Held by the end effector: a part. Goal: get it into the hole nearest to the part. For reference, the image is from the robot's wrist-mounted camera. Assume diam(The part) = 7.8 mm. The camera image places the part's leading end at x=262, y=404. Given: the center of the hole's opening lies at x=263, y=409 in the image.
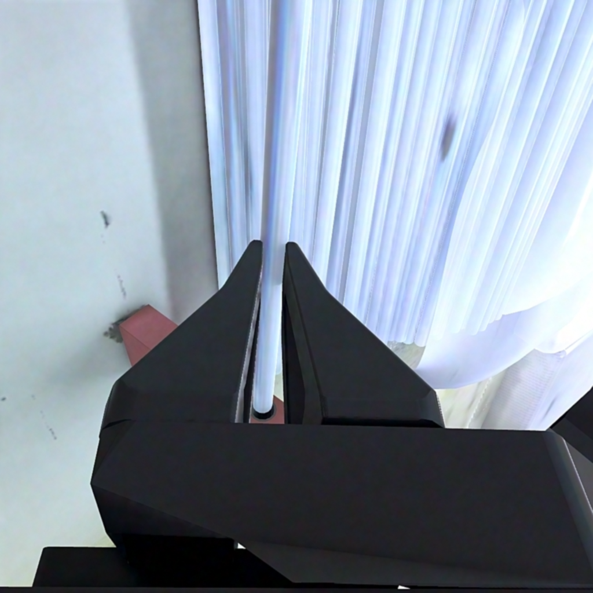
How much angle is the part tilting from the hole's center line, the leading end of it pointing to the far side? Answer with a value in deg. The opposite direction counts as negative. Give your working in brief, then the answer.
Leading end at x=262, y=404
50 mm back along its center line: x=267, y=330
If it were straight, that would be at x=257, y=321
The difference has a component of 9.4 px to the near side
At about 2.27 px/mm, that's 9.4 / 2.27 = 4.1 mm
Its tail end leans asin(4.1 / 50) = 5° that way, so its leading end points to the far side
So: 5

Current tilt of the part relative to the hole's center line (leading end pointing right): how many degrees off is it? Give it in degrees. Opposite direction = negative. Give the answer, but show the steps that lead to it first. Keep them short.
Leading end at x=262, y=404
50 mm back along its center line: x=267, y=330
If it were straight, that would be at x=257, y=321
The difference has a component of 9.2 px right
At about 3.02 px/mm, that's 9.2 / 3.02 = 3.0 mm
Its tail end leans asin(3.0 / 50) = 3° that way, so its leading end points left
So: -3

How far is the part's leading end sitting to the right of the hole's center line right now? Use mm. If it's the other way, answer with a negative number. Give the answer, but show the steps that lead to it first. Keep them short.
Leading end at x=262, y=404, hole at x=263, y=409
Gap along the axis ≈ 3.4 mm
Pushed straight in, it lands at x=262, y=409
Its miss has a component of 0.4 px left
Scale that way ≈ 2.49 px/mm
Offset = 0.4 / 2.49 = 0.2 mm
So: -0.2
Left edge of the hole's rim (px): x=251, y=410
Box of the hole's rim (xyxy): [252, 400, 274, 419]
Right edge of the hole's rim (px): x=274, y=409
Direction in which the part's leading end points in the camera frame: [-0.08, 0.64, 0.77]
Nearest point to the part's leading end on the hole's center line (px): x=262, y=405
